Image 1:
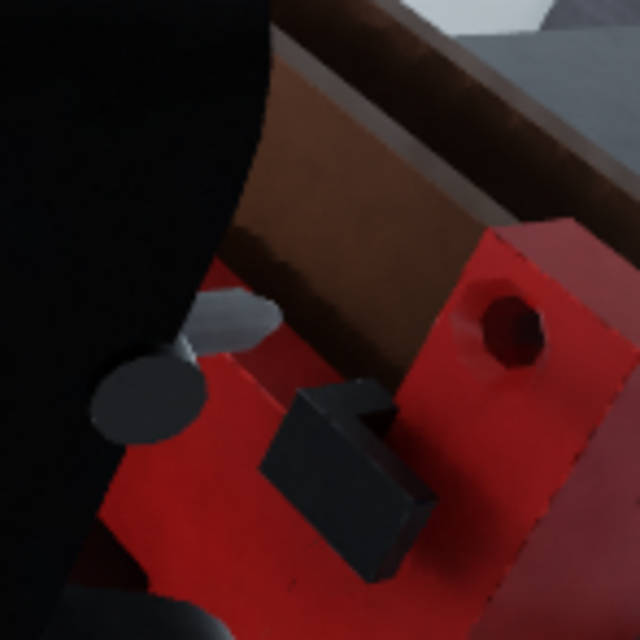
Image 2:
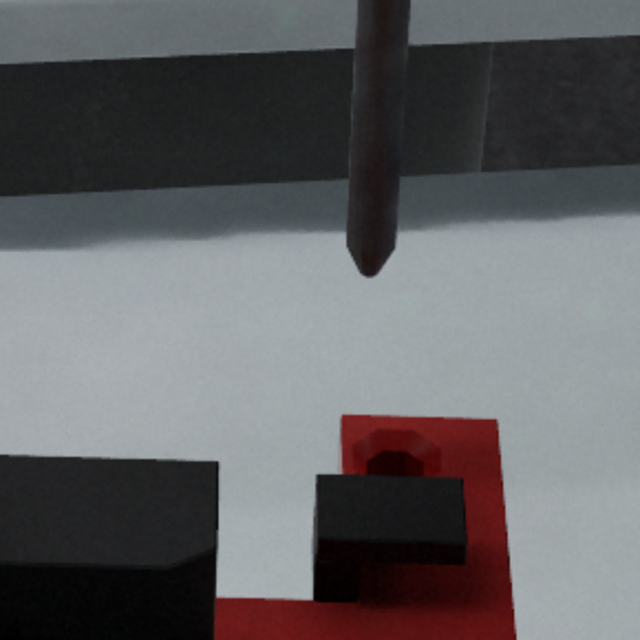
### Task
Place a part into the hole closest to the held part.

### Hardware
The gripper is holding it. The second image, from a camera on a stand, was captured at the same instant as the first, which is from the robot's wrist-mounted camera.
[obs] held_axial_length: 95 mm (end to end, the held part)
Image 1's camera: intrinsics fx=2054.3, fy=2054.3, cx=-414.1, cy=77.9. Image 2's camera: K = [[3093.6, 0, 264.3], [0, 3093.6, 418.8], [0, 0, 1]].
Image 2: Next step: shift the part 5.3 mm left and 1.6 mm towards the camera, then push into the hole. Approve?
Not yet. That move goes the wrong way. Move the part 5.3 mm right and 1.6 mm towards the camera. Then slide it straight in.
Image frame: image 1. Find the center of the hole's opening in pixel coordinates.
(499, 334)
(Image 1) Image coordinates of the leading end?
(274, 315)
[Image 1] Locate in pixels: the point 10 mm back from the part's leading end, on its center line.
(197, 324)
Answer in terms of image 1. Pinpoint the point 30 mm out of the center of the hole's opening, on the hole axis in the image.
(288, 367)
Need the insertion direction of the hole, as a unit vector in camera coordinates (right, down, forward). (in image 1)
[0.88, -0.05, 0.47]
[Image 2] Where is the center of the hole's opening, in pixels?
(396, 458)
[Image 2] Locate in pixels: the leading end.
(369, 273)
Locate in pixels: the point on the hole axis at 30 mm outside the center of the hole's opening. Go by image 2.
(412, 273)
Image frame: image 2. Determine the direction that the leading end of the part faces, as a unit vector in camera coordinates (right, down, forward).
[-0.02, 0.76, 0.65]
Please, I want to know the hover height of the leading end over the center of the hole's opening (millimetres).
28.2
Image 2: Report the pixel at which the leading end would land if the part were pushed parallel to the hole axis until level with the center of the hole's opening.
(355, 446)
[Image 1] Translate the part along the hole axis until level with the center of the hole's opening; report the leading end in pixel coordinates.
(471, 287)
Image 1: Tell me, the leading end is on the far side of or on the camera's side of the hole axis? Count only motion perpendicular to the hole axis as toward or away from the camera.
far side
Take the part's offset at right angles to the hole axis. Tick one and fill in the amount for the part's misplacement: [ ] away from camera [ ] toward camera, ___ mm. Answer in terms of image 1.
Away from camera, 2.1 mm
